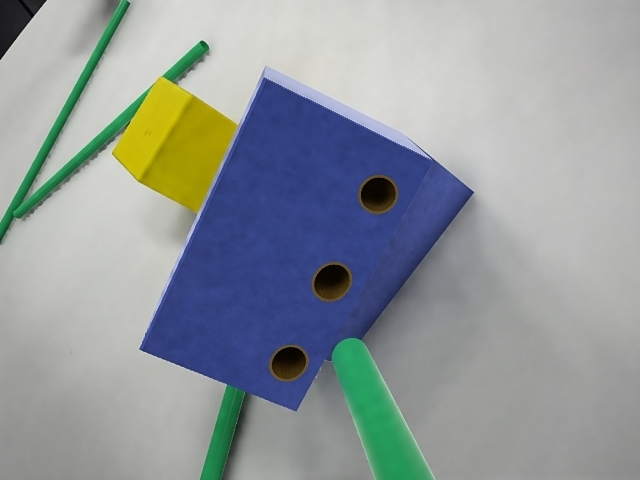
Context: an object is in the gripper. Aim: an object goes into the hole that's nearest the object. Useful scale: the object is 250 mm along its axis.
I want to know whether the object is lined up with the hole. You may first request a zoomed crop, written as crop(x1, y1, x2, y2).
crop(250, 230, 460, 440)
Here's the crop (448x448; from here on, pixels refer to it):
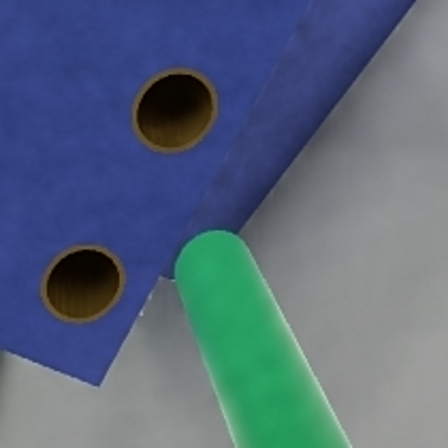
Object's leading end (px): (213, 268)
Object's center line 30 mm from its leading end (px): (267, 402)
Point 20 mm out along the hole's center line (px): (189, 176)
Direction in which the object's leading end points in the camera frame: [-0.11, -0.21, 0.97]
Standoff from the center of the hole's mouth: 35.2 mm
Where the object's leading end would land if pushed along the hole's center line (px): (183, 138)
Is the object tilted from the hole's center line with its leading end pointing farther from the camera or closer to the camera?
Farther
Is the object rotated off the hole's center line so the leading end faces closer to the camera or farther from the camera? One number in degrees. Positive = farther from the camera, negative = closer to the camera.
5.2
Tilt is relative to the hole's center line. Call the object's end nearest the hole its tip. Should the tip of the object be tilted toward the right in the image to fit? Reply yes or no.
yes
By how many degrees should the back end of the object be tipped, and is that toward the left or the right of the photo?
3.7°, toward the left.
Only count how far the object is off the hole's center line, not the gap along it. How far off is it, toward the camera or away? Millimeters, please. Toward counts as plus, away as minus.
-3.9 mm
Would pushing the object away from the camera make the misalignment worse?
Yes
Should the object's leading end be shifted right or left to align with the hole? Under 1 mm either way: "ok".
ok
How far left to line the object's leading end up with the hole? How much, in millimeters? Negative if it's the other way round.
0.3
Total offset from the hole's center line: 3.9 mm
